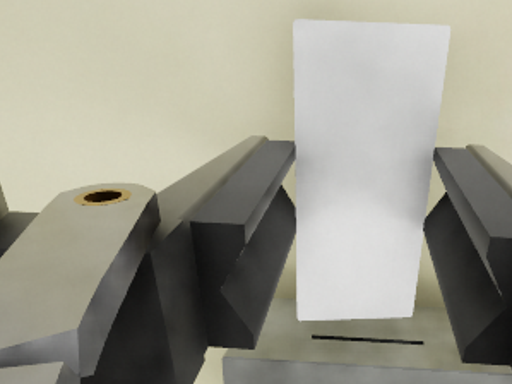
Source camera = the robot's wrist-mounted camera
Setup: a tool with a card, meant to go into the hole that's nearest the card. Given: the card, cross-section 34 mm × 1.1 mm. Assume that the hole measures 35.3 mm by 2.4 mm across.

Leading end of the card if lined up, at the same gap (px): (369, 310)

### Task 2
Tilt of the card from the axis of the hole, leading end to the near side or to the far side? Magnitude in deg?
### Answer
Far side, 7°

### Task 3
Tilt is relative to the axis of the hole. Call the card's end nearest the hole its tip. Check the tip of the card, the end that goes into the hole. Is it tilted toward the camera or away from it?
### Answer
Away from it

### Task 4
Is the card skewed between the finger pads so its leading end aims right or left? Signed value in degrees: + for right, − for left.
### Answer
0

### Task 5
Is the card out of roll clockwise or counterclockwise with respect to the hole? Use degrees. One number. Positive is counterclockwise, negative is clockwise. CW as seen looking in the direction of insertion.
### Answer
+10
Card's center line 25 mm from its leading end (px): (360, 238)
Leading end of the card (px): (355, 317)

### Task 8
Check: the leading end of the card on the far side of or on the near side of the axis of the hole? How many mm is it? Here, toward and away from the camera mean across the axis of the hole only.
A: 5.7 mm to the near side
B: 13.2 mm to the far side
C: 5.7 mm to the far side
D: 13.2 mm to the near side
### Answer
A

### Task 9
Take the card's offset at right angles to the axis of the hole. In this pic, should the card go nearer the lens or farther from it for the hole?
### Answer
Farther
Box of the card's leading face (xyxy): [297, 315, 412, 320]
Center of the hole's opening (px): (367, 340)
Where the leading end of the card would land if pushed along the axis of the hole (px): (353, 348)
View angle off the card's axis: 58°
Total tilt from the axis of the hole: 7°
